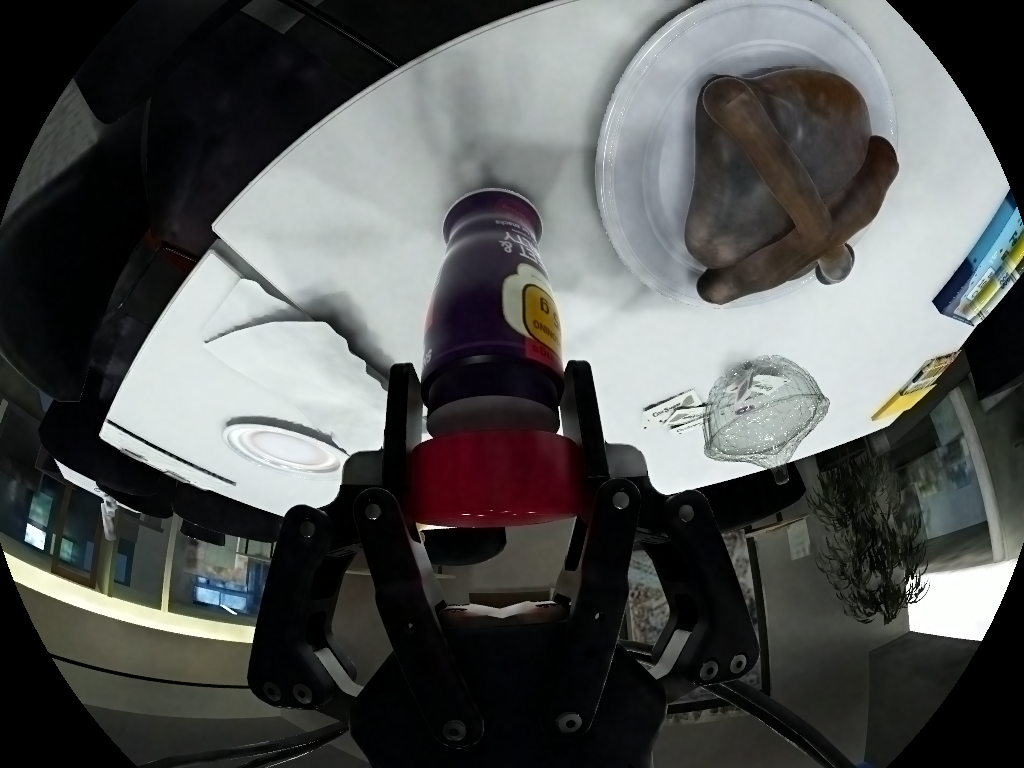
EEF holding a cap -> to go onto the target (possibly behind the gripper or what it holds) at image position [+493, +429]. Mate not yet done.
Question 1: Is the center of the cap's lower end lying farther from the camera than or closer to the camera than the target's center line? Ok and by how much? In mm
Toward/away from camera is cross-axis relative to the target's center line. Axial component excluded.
0.5 mm farther
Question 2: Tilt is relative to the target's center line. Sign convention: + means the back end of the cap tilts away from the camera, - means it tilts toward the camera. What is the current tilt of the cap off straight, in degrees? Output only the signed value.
+7
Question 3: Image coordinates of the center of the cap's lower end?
(494, 454)
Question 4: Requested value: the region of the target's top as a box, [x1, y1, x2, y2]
[426, 395, 559, 453]
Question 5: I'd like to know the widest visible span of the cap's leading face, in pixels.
166
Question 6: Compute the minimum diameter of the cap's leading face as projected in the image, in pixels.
42
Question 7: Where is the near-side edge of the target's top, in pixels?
(492, 395)
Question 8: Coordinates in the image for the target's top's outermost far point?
(493, 454)
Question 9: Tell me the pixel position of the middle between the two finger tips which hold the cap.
(491, 366)
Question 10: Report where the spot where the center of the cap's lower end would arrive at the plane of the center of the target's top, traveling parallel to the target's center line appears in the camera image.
(494, 430)
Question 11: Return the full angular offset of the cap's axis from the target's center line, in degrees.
8
